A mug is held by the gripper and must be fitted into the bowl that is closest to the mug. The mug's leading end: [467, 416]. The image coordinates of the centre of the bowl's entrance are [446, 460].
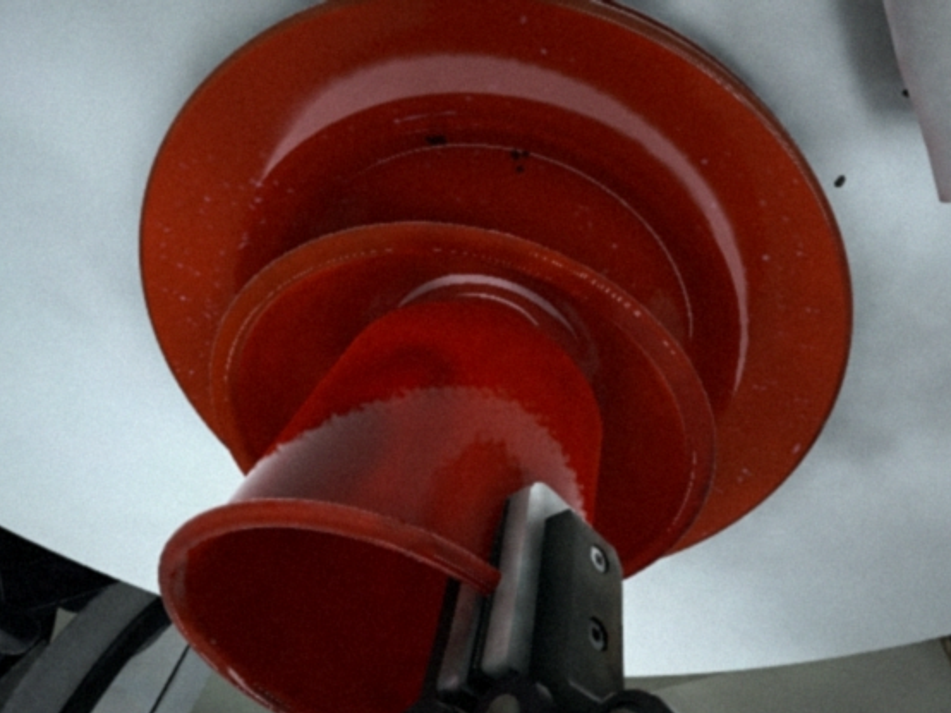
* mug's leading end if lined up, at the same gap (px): [443, 471]
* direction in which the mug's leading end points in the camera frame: [0.25, -0.62, 0.74]
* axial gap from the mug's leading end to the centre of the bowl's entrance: 5.1 mm

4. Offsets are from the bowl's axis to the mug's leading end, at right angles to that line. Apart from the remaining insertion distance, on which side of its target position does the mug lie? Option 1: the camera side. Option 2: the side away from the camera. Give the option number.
1
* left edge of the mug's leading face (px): [344, 373]

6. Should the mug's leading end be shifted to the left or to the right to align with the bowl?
left

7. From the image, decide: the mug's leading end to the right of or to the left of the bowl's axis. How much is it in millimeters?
right, 2.3 mm

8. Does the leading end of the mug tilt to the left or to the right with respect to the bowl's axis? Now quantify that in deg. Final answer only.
right, 4°
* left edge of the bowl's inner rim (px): [225, 394]

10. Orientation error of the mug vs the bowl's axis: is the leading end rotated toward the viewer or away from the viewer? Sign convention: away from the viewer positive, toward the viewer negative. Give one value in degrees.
+1
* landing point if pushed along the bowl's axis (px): [470, 405]
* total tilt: 4°
